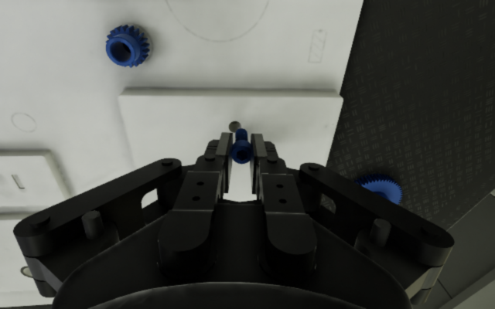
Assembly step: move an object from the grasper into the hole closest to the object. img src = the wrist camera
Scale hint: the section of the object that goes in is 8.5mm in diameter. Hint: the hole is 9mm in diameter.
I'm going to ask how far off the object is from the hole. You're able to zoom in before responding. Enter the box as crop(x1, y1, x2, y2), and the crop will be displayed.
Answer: crop(180, 100, 280, 200)
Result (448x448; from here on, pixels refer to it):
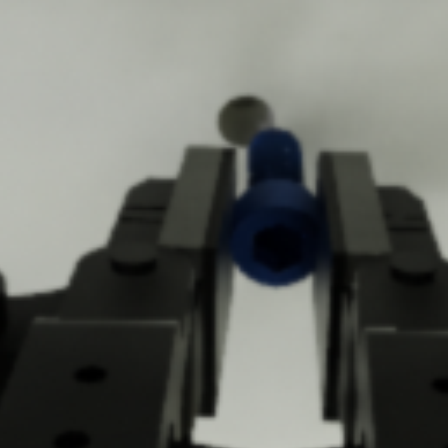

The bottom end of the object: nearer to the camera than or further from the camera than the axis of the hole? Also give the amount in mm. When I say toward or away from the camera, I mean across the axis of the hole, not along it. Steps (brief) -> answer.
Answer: Leading end at x=274, y=150, hole at x=246, y=122
Gap along the axis ≈ 6.9 mm
Pushed straight in, it lands at x=271, y=129
Its miss has a component of 10.0 px further from the camera
Scale that way ≈ 5.55 px/mm
Offset = 10.0 / 5.55 = 1.8 mm
Final answer: 1.8 mm further

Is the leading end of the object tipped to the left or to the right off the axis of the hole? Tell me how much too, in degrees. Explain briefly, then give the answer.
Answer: Leading end at x=274, y=150
20 mm back along its center line: x=276, y=215
If it were straight, that would be at x=284, y=220
The difference has a component of 7.3 px to the left
At about 7.18 px/mm, that's 7.3 / 7.18 = 1.0 mm
Its back end leans asin(1.0 / 20) = 3° that way, so its leading end points to the right
Final answer: 3° right

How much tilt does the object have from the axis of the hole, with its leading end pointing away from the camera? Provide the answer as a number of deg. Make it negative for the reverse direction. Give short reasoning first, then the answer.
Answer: If it were straight, the object would be seen about 29° from end-on
It's seen about 27° from end-on
Its back end leans 29 - 27 = 2° nearer to the camera, so its leading end points further from the camera
Final answer: 2
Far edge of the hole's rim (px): x=249, y=147
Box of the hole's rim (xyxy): [218, 96, 274, 147]
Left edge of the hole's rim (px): x=218, y=125
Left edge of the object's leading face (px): x=247, y=153
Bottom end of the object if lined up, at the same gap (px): x=248, y=143
